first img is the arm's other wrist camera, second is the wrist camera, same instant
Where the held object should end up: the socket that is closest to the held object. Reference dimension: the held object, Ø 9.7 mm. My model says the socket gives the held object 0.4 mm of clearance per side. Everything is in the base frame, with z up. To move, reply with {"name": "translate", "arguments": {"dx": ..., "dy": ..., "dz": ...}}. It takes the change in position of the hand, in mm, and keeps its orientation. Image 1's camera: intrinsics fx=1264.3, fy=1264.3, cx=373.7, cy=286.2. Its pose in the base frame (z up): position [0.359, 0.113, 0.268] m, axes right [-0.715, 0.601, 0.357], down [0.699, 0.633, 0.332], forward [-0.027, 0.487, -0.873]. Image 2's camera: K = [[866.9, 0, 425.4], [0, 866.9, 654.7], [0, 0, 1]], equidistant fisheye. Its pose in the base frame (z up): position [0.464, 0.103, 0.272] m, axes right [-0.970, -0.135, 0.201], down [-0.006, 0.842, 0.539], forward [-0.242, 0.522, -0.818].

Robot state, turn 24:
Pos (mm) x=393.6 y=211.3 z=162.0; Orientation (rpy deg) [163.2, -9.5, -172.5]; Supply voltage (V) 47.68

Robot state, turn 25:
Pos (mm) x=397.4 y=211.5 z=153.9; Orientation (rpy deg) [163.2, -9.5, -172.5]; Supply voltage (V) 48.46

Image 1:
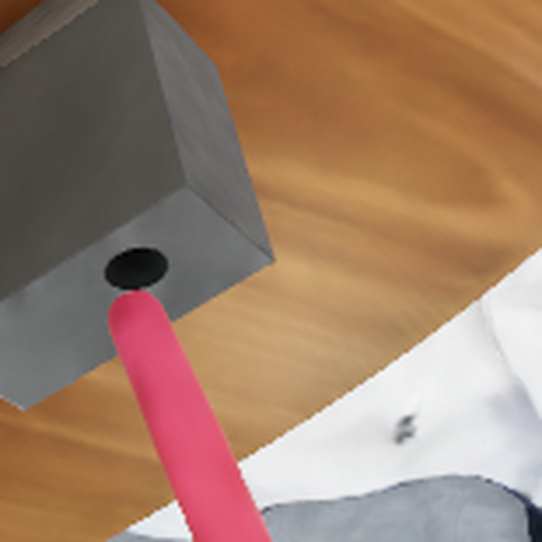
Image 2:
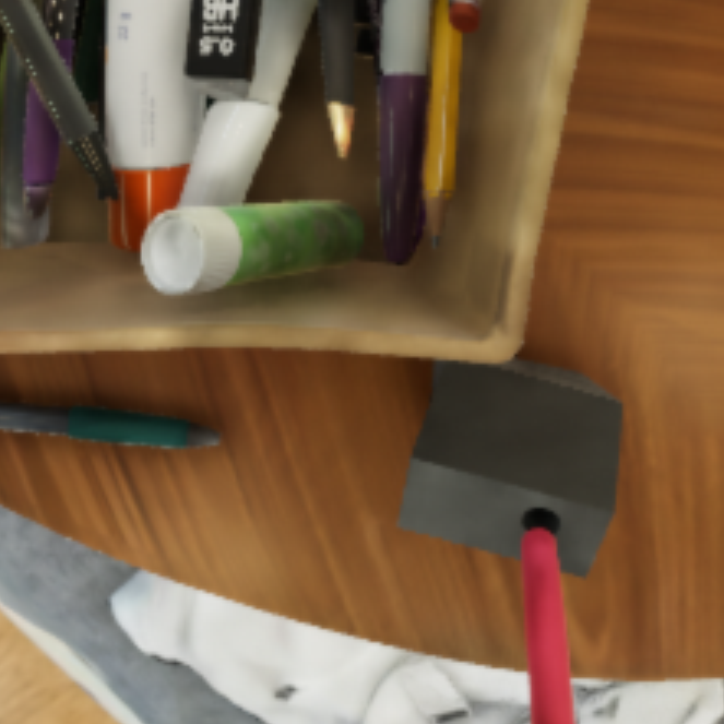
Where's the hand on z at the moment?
153.9
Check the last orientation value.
[163.2, -9.5, -172.5]
